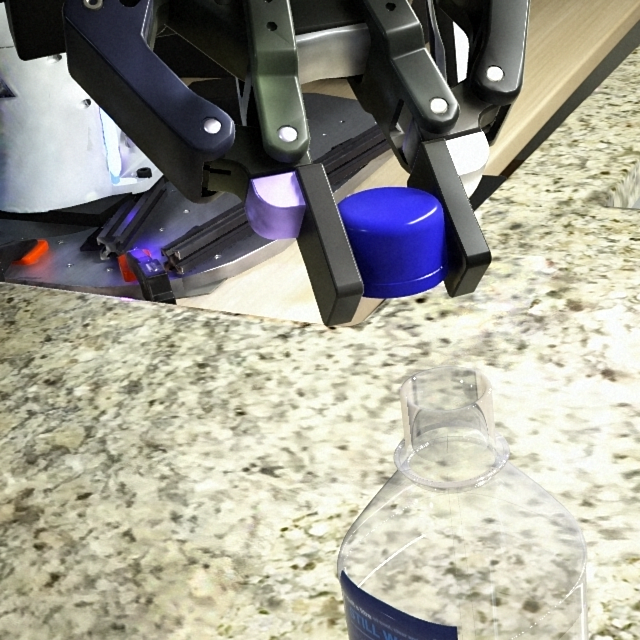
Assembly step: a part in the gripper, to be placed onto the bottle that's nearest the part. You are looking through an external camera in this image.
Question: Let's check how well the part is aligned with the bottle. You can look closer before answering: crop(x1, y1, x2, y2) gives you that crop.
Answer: crop(220, 130, 550, 460)
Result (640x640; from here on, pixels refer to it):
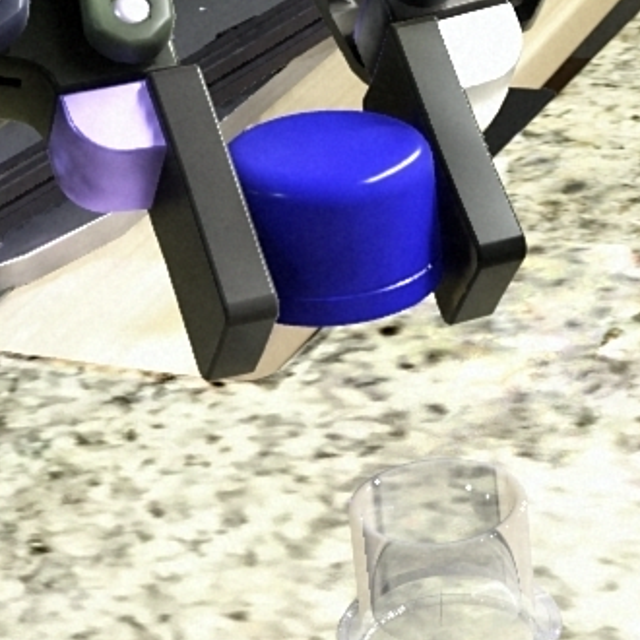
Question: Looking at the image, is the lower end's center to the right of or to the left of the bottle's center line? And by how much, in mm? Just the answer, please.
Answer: 11.3 mm left
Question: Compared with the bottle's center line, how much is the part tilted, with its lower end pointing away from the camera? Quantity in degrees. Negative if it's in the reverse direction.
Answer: 0
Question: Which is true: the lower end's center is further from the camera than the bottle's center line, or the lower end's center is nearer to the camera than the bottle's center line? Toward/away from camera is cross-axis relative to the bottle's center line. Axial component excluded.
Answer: Further
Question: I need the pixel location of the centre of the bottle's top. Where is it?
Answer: [437, 502]
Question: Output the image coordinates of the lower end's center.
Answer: [331, 279]
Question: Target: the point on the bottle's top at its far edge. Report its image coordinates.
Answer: [431, 458]
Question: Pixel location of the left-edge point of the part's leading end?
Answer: [221, 287]
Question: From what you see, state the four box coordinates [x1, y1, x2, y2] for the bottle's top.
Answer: [348, 457, 526, 550]
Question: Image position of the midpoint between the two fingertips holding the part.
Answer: [365, 321]
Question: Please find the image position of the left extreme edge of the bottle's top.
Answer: [346, 511]
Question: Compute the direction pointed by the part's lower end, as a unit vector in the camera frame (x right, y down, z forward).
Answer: [0.09, 0.89, 0.45]
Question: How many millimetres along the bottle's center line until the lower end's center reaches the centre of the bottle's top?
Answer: 35.6 mm
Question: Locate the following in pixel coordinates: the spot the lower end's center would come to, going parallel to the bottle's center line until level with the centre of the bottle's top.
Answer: [356, 505]
